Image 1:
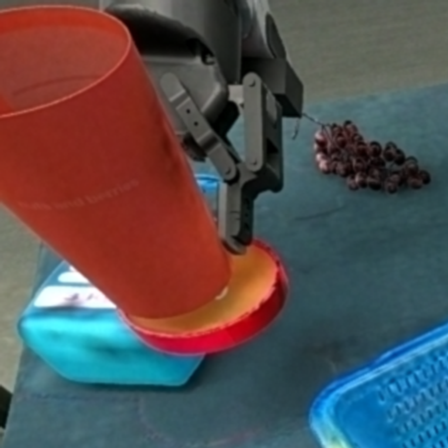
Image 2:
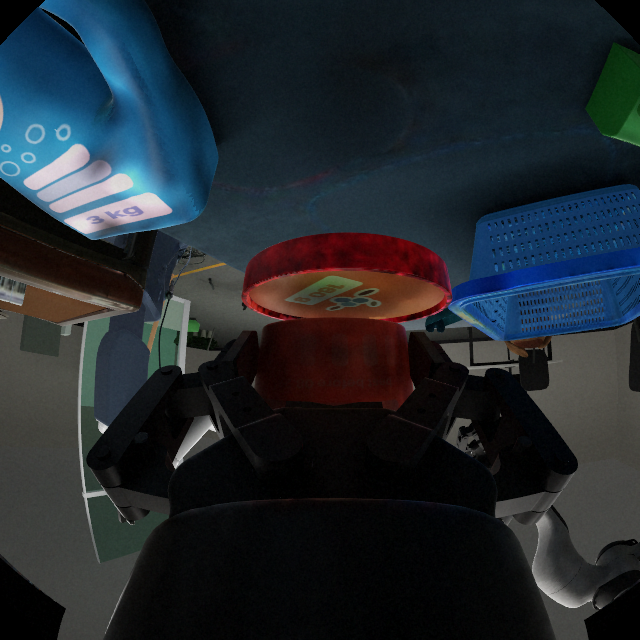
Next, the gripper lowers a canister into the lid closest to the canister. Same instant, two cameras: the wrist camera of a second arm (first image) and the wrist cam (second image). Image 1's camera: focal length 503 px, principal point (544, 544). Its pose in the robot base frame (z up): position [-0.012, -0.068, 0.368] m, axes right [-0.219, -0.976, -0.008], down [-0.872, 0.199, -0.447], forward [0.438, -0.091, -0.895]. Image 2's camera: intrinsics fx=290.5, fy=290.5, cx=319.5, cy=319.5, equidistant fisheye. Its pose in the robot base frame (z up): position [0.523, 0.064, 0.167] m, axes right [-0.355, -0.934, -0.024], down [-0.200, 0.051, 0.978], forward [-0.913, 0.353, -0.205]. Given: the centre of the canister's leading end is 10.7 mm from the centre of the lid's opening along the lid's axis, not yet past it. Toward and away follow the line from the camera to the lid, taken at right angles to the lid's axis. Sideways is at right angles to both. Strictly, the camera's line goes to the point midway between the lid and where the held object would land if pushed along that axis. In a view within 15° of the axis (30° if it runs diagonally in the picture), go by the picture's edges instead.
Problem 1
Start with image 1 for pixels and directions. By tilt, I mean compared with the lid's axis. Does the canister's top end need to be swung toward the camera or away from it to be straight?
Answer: The top end needs to be swung away from the camera.

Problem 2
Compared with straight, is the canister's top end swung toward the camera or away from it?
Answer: The top end is swung toward the camera.

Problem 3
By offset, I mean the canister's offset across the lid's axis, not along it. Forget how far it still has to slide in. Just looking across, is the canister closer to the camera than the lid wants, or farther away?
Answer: closer

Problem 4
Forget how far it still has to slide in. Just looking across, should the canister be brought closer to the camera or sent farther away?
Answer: farther away
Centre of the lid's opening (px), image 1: (199, 281)
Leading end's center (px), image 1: (173, 277)
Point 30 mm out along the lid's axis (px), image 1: (171, 240)
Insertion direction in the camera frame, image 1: [0.01, 0.45, 0.89]
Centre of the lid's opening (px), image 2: (346, 307)
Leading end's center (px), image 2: (333, 329)
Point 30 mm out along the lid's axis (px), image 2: (346, 361)
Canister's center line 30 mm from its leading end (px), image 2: (333, 380)
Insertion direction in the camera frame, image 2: [0.02, -0.98, 0.20]
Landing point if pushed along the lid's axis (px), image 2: (334, 311)
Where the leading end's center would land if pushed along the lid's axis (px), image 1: (183, 291)

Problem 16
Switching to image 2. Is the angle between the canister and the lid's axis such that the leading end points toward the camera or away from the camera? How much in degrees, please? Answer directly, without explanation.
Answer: Toward, 2°

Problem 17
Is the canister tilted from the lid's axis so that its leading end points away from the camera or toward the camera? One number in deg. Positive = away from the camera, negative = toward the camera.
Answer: -2

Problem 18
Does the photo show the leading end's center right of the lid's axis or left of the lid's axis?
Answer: Left
